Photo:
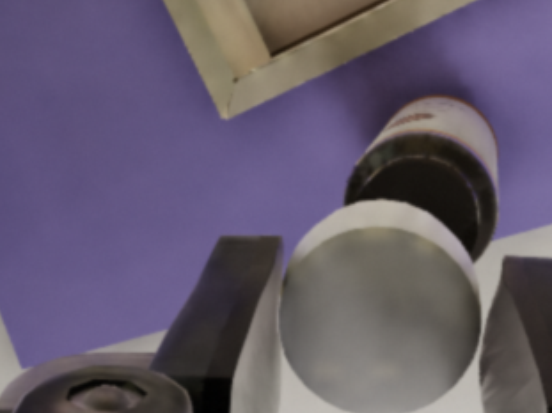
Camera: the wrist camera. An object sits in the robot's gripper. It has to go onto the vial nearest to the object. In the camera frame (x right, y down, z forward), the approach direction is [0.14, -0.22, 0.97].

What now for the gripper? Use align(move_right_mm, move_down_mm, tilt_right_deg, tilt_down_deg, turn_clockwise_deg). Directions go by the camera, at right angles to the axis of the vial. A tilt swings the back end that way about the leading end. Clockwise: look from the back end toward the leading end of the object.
align(1.9, -0.7, -5, -1, 0)
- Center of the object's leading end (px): [380, 285]
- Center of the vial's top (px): [414, 224]
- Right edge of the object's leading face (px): [470, 286]
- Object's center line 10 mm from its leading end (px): [379, 313]
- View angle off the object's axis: 18 deg
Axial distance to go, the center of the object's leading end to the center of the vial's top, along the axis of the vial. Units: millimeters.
Unclear when looking along the axis: probably 19 to 34 mm. A side view would help.
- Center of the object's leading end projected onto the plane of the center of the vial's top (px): [401, 228]
